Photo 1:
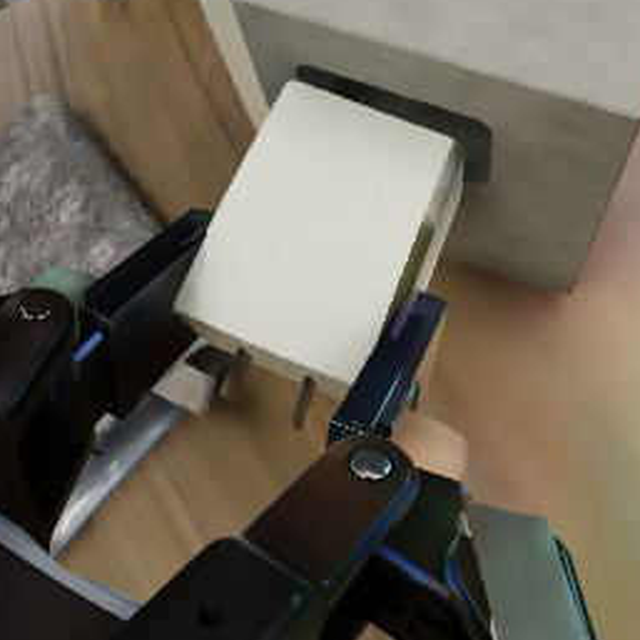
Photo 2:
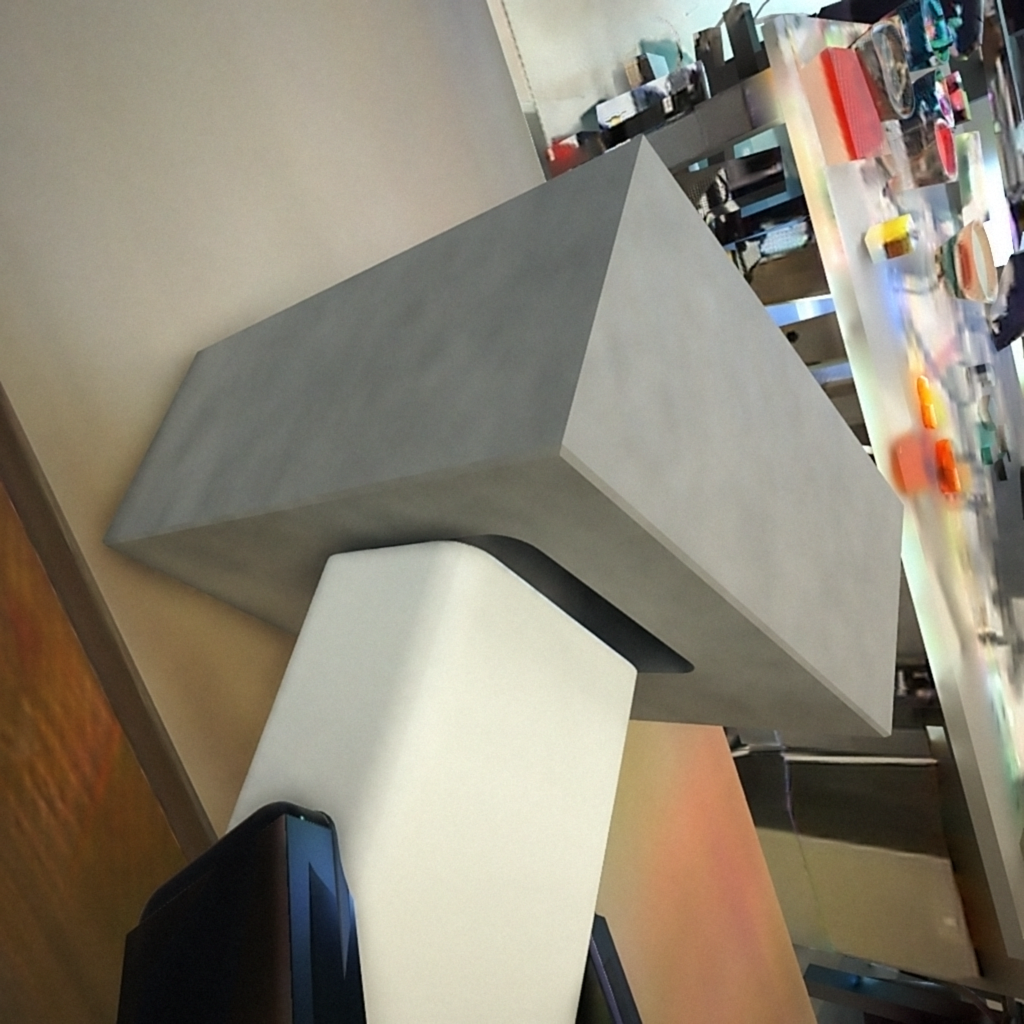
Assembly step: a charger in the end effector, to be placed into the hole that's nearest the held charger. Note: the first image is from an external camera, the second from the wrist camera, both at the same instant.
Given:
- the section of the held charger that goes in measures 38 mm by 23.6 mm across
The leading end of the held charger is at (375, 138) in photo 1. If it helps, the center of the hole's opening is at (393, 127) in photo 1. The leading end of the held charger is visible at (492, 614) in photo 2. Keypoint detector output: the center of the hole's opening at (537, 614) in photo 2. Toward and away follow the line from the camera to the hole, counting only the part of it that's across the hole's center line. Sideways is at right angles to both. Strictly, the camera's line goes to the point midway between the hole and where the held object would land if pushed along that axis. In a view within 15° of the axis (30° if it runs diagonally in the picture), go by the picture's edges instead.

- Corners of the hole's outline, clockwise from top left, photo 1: (291, 59), (493, 122), (488, 188), (312, 131)
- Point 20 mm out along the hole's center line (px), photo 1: (353, 218)
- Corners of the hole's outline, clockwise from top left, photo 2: (352, 550), (512, 530), (709, 674), (554, 670)
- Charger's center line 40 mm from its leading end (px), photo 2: (393, 980)
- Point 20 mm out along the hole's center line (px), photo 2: (495, 780)
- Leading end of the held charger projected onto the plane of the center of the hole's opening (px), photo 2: (495, 604)
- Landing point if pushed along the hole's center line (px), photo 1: (378, 132)

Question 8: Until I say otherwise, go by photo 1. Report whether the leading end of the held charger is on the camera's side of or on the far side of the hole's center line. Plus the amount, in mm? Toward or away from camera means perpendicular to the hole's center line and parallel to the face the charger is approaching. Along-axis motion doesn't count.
Far side, 4.8 mm

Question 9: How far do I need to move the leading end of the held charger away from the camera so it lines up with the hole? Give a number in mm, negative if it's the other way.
-4.8

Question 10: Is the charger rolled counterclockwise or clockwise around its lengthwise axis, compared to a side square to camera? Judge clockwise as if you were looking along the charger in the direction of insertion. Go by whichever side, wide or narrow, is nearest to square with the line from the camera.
Counterclockwise

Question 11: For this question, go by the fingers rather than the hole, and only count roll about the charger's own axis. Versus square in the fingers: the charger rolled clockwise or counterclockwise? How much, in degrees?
Clockwise, 1°

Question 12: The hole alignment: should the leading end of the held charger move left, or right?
Right

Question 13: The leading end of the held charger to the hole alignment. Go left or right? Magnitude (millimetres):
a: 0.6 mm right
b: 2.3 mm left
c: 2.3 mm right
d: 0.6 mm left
c

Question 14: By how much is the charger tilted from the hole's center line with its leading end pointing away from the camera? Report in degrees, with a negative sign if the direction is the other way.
+1

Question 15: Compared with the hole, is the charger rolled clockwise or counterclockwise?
Clockwise

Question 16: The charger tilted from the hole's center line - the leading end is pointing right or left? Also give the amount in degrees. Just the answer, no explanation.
Right, 1°
